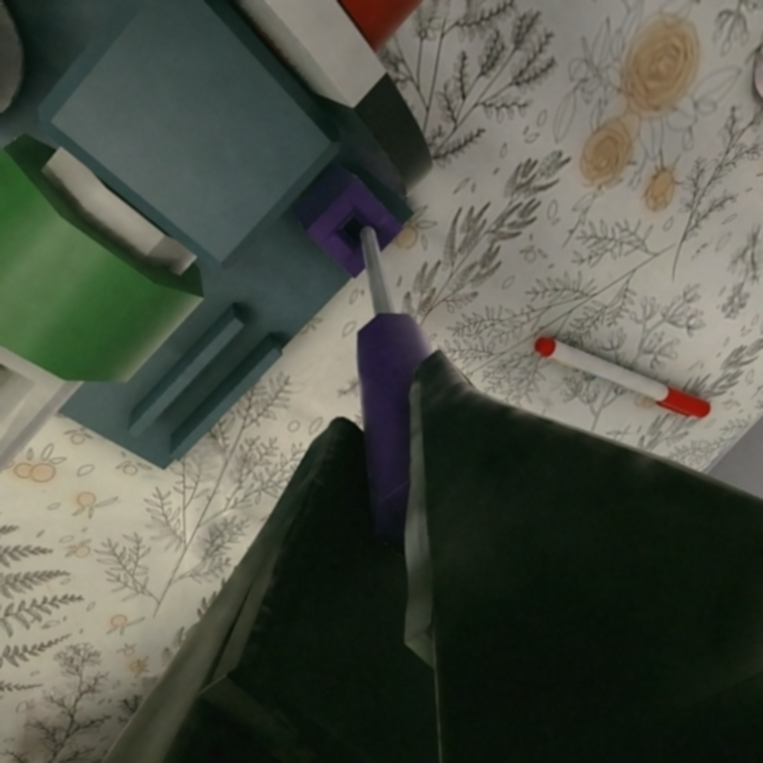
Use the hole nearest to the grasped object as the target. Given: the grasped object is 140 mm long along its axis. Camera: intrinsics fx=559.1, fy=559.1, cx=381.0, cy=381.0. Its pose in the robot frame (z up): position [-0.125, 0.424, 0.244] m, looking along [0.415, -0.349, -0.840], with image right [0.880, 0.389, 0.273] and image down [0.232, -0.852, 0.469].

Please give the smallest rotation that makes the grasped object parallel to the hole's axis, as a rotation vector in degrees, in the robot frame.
[-7, 9, 0]
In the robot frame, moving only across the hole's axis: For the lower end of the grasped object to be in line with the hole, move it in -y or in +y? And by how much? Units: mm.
1.2 mm -y
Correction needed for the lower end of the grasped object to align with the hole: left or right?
Left
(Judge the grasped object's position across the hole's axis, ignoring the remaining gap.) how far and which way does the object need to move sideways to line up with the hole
3.8 mm left
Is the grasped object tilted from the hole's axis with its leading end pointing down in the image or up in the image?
Up
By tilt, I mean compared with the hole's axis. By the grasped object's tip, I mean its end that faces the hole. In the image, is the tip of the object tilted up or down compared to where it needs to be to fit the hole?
up
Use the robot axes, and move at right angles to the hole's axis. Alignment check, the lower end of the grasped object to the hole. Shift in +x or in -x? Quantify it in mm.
3.6 mm -x
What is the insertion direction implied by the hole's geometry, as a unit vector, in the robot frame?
[0.00, 0.00, -1.00]
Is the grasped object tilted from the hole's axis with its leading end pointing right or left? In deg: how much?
11° right
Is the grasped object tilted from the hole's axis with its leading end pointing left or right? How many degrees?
11° right
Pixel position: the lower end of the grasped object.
(367, 231)
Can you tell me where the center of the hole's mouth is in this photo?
(355, 230)
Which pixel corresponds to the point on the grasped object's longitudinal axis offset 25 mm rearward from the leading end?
(372, 255)
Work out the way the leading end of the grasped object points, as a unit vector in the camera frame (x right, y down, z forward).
[-0.09, -0.53, 0.84]
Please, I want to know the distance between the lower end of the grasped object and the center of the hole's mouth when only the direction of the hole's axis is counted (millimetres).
1.8
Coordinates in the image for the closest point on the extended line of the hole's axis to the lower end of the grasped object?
(357, 231)
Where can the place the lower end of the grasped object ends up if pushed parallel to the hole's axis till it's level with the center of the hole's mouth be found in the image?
(366, 230)
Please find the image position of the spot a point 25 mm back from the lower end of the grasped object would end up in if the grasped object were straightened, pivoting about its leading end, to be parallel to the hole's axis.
(386, 250)
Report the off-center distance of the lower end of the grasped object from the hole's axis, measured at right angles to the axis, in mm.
3.8
